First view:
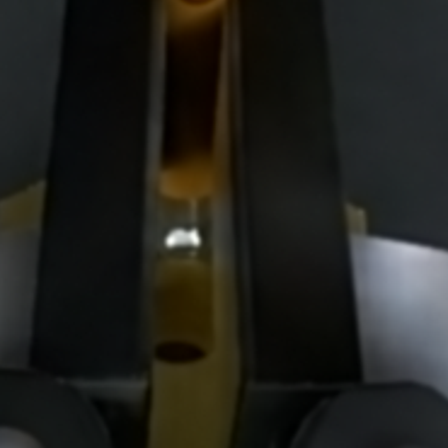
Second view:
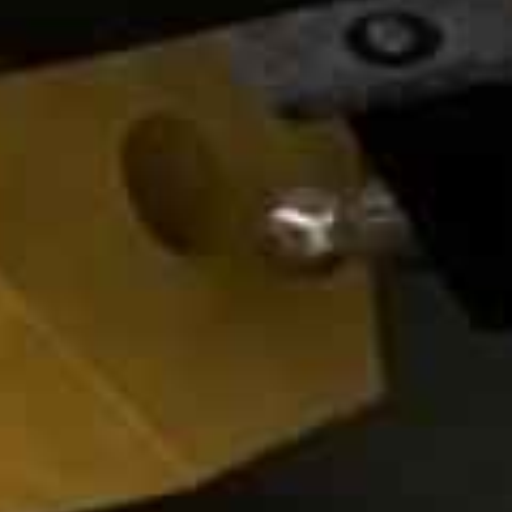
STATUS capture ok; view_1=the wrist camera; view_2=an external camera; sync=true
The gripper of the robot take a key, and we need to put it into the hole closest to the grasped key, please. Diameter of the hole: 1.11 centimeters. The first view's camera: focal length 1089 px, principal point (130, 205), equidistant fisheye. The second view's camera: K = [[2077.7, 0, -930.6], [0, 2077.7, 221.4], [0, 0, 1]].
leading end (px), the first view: (182, 240)
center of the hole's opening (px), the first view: (178, 309)
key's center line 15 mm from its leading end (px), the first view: (186, 141)
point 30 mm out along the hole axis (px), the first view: (183, 186)
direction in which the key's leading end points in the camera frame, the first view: [0.01, 0.60, 0.80]
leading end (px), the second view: (270, 238)
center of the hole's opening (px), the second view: (180, 185)
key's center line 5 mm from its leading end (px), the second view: (346, 230)
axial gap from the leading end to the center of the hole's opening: 2.5 mm
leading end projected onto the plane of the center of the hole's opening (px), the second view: (238, 248)
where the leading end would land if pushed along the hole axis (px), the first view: (181, 249)
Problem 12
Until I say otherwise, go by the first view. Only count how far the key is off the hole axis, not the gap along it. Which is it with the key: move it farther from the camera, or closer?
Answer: Move it closer to the camera, 6.2 mm.
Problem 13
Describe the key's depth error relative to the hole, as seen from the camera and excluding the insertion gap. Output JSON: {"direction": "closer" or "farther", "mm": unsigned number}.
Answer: {"direction": "farther", "mm": 6.2}
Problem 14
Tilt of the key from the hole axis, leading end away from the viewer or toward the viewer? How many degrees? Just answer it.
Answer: 14° toward
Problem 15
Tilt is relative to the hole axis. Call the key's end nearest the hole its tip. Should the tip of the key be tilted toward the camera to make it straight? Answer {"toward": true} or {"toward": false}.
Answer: {"toward": false}
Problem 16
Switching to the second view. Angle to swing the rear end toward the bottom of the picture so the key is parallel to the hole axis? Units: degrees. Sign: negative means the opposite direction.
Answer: -12
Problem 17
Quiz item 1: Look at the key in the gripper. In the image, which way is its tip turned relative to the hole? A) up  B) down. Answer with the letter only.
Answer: A
